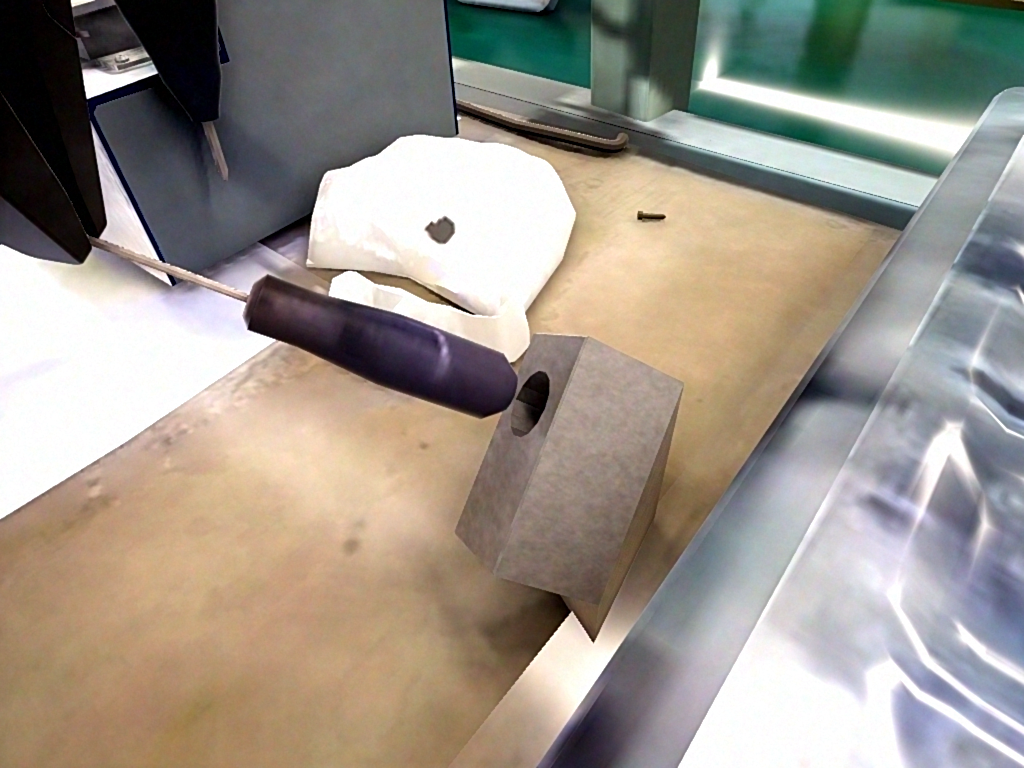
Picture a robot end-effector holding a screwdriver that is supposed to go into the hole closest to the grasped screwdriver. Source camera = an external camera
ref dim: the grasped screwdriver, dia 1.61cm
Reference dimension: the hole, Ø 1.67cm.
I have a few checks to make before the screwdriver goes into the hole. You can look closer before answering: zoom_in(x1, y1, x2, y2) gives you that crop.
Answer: zoom_in(240, 180, 640, 580)
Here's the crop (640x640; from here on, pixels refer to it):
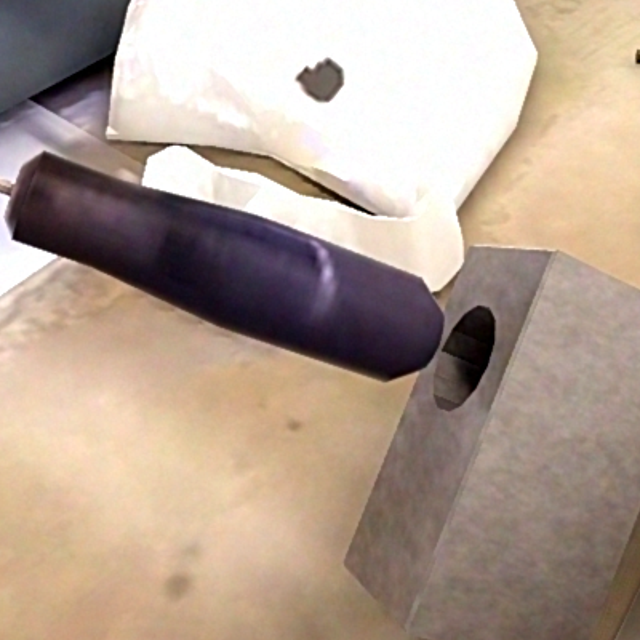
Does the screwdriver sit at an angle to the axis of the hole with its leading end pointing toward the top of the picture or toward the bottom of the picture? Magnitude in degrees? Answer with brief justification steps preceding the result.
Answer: Leading end at (428, 339)
50 mm back along its center line: (76, 212)
If it were straight, that would be at (83, 195)
The difference has a component of 19.0 px toward the bottom of the picture
At about 8.06 px/mm, that's 19.0 / 8.06 = 2.4 mm
Its back end leans asin(2.4 / 50) = 3° that way, so its leading end points toward the top of the picture
Final answer: 3° up
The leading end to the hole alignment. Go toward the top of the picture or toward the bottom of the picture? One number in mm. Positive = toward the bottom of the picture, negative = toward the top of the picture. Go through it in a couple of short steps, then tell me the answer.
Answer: Leading end at (428, 339), hole at (463, 357)
Gap along the axis ≈ 6.2 mm
Pushed straight in, it lands at (464, 354)
Its miss has a component of 3.5 px toward the top of the picture
Scale that way ≈ 6.89 px/mm
Offset = 3.5 / 6.89 = 0.5 mm
Final answer: 0.5
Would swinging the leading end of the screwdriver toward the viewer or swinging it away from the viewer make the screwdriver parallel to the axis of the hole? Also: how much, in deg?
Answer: 2° away
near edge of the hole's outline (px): (487, 367)
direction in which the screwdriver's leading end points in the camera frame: [0.88, 0.32, 0.36]
